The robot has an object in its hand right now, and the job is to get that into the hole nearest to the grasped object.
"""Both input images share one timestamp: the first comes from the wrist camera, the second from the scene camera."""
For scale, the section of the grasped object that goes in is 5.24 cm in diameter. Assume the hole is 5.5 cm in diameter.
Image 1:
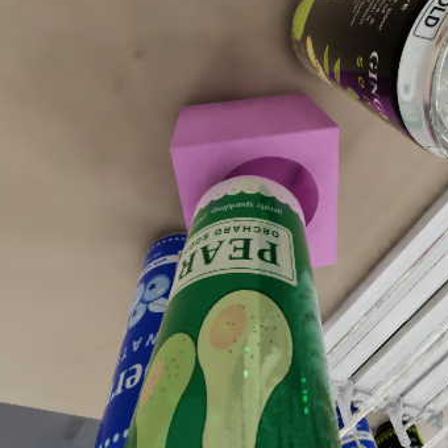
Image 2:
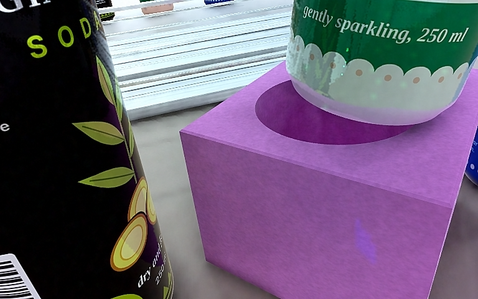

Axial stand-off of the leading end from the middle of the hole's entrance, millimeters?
6.7 mm
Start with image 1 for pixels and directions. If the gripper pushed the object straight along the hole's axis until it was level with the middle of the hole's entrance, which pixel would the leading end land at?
(248, 206)
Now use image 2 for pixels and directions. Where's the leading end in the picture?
(363, 89)
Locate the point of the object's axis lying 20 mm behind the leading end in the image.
(381, 27)
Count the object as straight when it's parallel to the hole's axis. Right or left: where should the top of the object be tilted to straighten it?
left
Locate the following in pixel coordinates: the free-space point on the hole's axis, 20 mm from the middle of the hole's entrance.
(336, 45)
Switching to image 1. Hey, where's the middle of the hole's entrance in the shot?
(267, 204)
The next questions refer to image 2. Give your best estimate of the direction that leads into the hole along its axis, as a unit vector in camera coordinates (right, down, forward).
[0.09, 0.84, 0.53]
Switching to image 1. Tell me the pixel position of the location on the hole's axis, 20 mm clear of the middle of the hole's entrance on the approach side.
(274, 229)
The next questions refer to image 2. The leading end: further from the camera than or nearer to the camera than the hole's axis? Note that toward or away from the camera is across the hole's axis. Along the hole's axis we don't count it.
nearer
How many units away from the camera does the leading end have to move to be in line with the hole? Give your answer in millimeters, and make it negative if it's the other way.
3.5
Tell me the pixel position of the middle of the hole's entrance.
(334, 103)
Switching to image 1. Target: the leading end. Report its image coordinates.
(249, 214)
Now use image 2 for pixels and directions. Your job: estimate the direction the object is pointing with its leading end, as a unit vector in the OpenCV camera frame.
[-0.06, 0.82, 0.57]
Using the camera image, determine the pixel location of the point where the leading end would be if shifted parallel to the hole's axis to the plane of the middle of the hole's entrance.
(362, 108)
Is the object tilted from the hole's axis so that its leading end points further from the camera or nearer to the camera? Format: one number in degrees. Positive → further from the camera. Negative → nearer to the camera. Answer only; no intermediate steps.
0
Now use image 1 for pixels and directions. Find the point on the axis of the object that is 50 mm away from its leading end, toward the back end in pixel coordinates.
(243, 308)
